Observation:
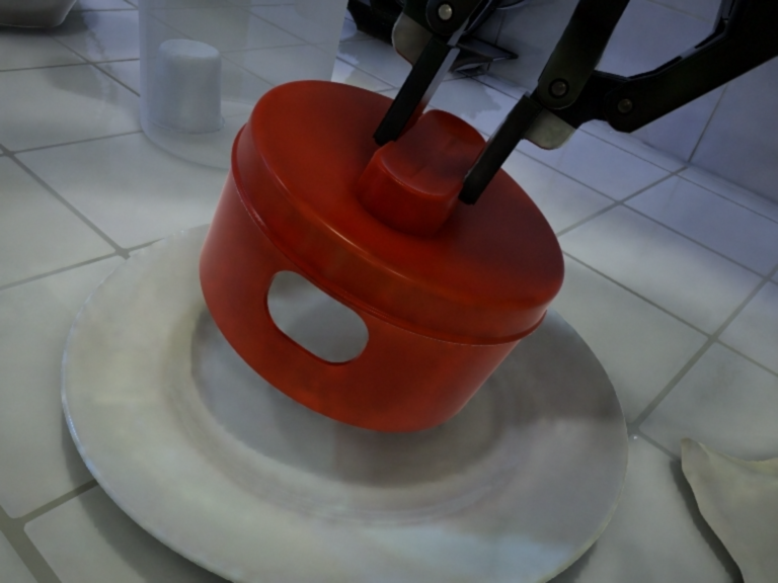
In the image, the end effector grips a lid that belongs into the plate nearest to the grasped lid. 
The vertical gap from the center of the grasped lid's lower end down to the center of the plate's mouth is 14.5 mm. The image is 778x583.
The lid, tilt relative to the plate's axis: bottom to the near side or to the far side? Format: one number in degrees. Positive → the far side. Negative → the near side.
1

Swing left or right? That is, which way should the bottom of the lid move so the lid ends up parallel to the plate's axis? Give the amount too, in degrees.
Right, 14 degrees

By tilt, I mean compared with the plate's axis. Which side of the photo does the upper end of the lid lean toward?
The right.

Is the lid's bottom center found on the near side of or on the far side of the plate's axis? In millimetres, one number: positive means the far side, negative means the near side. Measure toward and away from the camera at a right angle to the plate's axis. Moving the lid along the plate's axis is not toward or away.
9
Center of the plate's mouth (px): [356, 352]
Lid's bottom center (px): [348, 305]
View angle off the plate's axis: 51 degrees
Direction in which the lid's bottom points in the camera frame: [-0.45, 0.71, 0.55]
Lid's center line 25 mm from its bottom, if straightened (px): [360, 251]
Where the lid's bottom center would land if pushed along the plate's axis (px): [341, 333]
